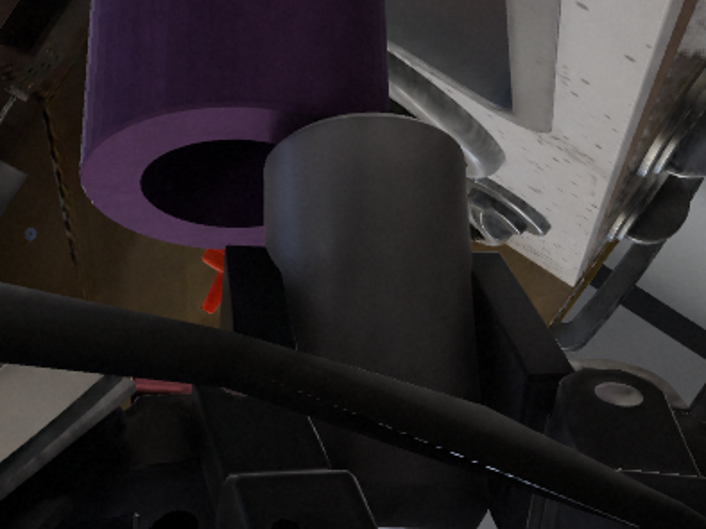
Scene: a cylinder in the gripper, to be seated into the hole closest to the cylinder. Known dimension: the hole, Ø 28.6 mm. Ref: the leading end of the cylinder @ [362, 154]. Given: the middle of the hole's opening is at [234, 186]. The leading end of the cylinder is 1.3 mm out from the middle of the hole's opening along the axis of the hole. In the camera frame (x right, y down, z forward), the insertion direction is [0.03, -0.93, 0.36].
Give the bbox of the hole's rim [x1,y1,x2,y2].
[140, 139, 329, 227]
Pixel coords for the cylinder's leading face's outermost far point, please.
[358, 197]
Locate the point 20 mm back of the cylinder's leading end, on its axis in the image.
[367, 287]
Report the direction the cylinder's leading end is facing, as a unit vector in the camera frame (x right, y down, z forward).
[0.02, -0.94, 0.35]
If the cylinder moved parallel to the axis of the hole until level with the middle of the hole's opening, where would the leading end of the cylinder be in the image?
[362, 146]
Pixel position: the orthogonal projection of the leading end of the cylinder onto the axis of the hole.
[234, 194]
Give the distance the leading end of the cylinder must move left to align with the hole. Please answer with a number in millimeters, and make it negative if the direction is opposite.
+18.6
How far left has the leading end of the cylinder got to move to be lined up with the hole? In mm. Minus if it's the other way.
+18.6
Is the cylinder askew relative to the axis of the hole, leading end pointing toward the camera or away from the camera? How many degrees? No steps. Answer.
1° toward
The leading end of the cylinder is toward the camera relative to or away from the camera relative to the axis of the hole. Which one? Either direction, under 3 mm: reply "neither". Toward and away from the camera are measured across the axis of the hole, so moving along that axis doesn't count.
toward
